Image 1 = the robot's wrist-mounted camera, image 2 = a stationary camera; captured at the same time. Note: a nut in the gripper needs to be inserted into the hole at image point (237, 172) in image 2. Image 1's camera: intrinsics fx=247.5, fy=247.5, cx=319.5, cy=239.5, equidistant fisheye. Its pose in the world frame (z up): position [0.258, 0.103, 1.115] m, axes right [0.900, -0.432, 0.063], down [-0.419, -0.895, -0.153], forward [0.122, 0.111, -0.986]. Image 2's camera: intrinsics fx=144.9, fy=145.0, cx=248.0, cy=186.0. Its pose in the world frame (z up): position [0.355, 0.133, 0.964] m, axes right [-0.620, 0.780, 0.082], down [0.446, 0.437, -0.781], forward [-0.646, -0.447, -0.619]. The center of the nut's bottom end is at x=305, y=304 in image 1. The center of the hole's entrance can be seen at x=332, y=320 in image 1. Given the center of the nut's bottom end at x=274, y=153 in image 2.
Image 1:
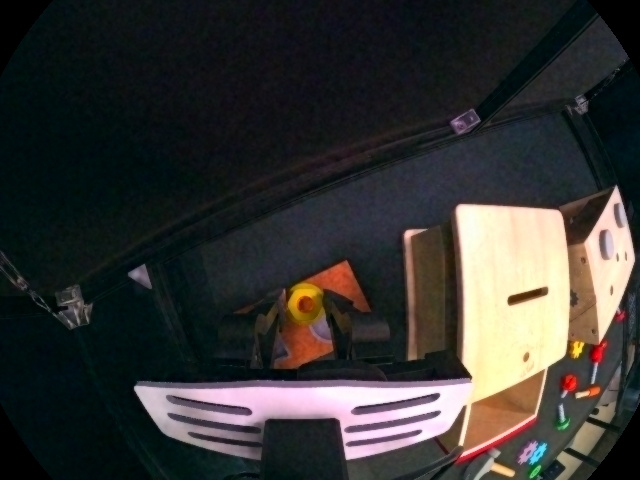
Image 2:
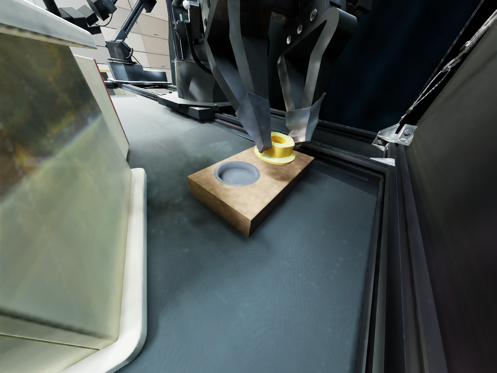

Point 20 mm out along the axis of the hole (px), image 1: x=335, y=324
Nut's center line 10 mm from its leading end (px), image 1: x=305, y=304
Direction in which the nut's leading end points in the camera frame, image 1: [-0.06, 0.25, 0.97]
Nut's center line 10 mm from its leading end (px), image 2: x=277, y=142
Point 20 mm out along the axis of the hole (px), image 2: x=238, y=153
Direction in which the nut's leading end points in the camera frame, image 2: [-0.13, 0.72, 0.68]
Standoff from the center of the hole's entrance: 24.9 mm
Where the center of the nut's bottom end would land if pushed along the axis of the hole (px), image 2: x=269, y=177
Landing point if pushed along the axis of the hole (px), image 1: x=305, y=301
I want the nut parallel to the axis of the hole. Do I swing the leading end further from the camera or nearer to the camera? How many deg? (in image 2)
Nearer, 4.7 degrees
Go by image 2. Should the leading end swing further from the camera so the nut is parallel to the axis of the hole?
No
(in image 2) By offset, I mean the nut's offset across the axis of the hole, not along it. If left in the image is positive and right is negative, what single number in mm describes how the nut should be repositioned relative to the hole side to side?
+31.1 mm
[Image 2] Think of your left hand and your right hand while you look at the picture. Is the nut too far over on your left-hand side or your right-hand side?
It's too far over on the right-hand side.
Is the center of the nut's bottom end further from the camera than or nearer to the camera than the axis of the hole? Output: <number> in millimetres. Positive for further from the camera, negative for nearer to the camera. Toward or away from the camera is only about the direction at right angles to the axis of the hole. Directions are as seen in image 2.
-2.5
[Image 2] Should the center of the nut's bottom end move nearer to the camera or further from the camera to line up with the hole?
Further
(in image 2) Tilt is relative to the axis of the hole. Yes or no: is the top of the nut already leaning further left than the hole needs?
no
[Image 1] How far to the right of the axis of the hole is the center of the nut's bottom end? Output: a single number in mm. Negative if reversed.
-25.3
